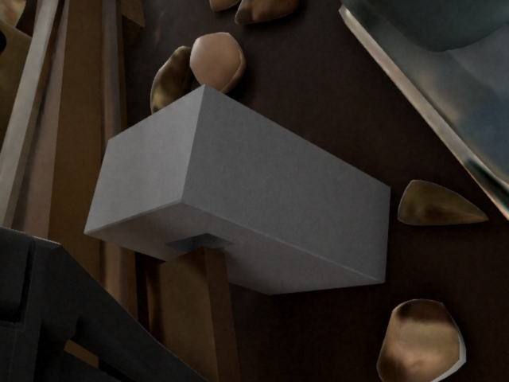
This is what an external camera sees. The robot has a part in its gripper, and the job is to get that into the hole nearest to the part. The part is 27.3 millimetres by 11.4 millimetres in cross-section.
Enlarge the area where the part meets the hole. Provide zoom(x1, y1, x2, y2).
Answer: zoom(110, 192, 300, 382)
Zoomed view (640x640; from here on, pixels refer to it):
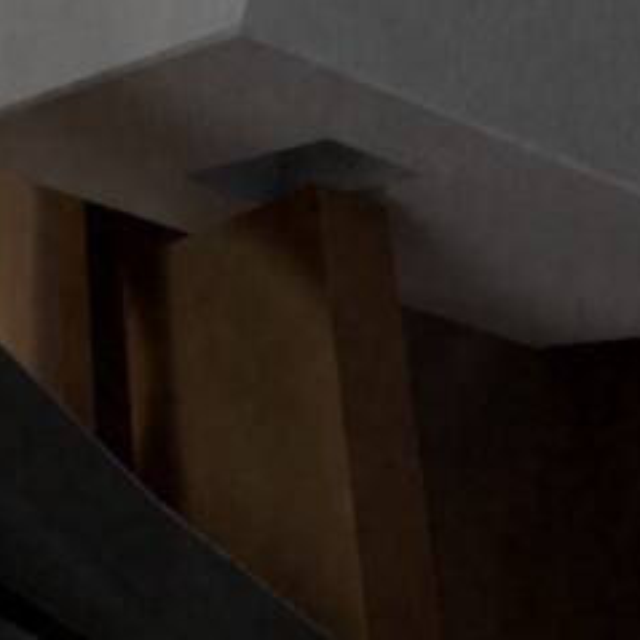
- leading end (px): [252, 235]
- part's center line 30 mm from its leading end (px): [280, 520]
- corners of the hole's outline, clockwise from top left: [177, 176], [328, 138], [426, 175], [270, 208]
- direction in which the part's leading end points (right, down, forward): [-0.15, -0.88, 0.45]
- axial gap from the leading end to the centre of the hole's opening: 6.1 mm
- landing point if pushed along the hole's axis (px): [262, 180]
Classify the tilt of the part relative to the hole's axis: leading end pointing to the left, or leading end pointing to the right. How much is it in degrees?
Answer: left, 16 deg
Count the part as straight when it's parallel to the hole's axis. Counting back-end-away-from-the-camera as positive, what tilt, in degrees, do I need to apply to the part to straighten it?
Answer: 7 degrees
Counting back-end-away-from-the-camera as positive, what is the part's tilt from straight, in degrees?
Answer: -7 degrees
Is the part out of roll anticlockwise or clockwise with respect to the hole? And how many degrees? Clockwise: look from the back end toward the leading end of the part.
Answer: clockwise, 14 deg
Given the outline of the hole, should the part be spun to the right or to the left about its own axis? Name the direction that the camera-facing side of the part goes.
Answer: left
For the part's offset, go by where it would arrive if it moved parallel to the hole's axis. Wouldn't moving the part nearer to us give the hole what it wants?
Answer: Yes
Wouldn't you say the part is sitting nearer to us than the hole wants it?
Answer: No
